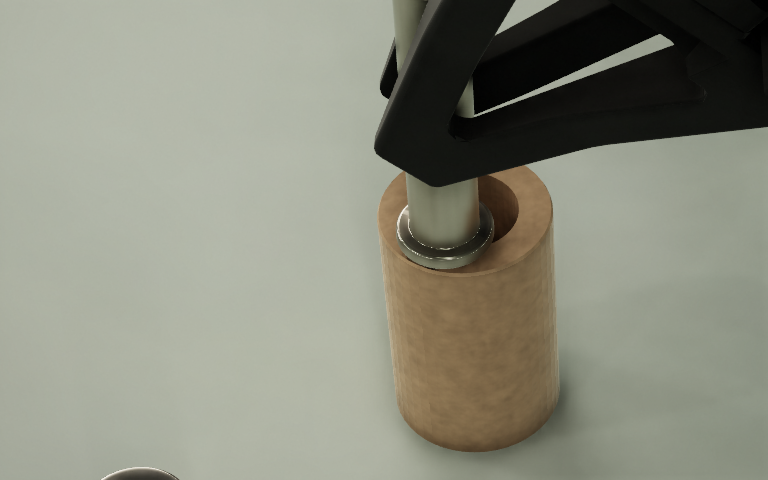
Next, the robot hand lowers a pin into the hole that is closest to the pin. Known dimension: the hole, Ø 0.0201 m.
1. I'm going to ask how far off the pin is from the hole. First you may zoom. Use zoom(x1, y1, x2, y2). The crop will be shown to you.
zoom(310, 90, 540, 320)
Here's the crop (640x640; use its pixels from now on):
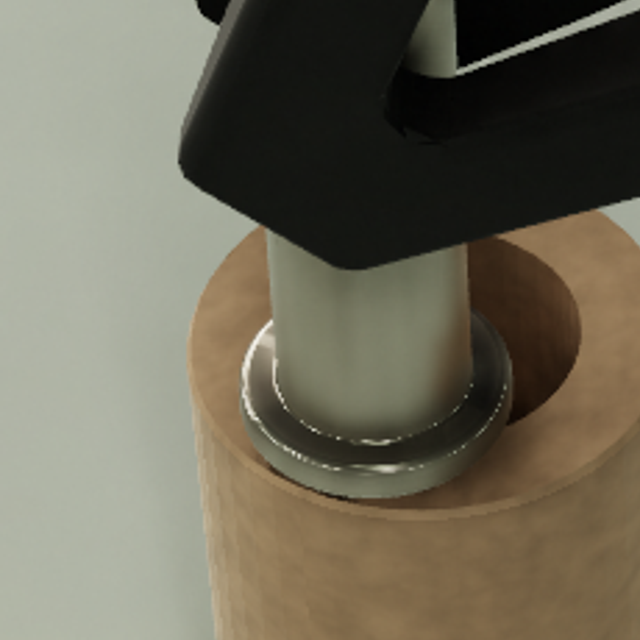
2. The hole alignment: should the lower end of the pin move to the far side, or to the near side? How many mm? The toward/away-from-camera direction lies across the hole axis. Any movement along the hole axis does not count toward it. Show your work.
Bottom at (376, 403), hole at (430, 335)
Gap along the axis ≈ 0.3 mm
Pushed straight in, it lands at (377, 406)
Its miss has a component of 67.4 px to the near side
Scale that way ≈ 10.77 px/mm
Offset = 67.4 / 10.77 = 6.3 mm
=> Far side, 6.3 mm
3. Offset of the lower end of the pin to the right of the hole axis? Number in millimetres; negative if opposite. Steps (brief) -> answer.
Bottom at (376, 403), hole at (430, 335)
Gap along the axis ≈ 0.3 mm
Pushed straight in, it lands at (377, 406)
Its miss has a component of 58.7 px left
Scale that way ≈ 15.1 px/mm
Offset = 58.7 / 15.1 = 3.9 mm
=> -3.9
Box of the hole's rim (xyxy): [279, 229, 581, 444]
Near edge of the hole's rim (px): (439, 443)
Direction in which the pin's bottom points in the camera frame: [0.06, 0.69, 0.72]
